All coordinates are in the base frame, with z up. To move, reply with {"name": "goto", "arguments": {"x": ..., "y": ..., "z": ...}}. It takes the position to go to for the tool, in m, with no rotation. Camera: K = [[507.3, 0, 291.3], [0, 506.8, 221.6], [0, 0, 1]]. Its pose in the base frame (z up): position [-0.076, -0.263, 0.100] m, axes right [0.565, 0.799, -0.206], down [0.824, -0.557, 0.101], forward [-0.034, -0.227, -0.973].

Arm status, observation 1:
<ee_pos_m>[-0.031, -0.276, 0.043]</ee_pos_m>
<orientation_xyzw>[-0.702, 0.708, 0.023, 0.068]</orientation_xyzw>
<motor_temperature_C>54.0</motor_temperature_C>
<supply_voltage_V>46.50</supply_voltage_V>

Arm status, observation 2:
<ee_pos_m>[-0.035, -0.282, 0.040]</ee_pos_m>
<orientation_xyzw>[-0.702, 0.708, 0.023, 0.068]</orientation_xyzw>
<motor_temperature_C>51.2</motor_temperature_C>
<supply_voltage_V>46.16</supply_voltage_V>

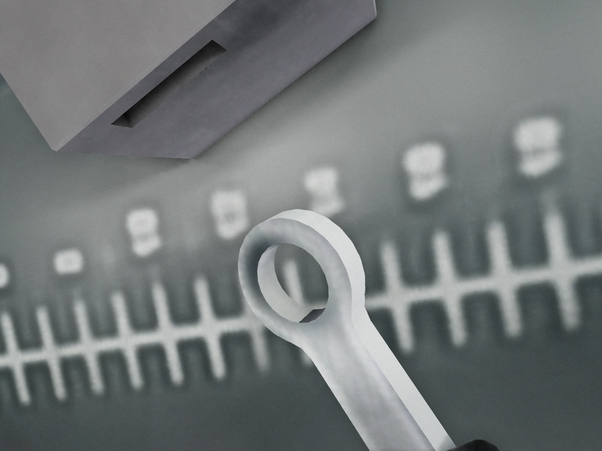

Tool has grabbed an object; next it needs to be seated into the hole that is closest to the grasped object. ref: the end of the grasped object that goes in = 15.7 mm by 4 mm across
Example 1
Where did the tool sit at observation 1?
[-0.031, -0.276, 0.043]

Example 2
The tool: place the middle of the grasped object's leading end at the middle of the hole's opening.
{"name": "goto", "arguments": {"x": -0.057, "y": -0.283, "z": 0.037}}

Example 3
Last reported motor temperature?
51.2 C
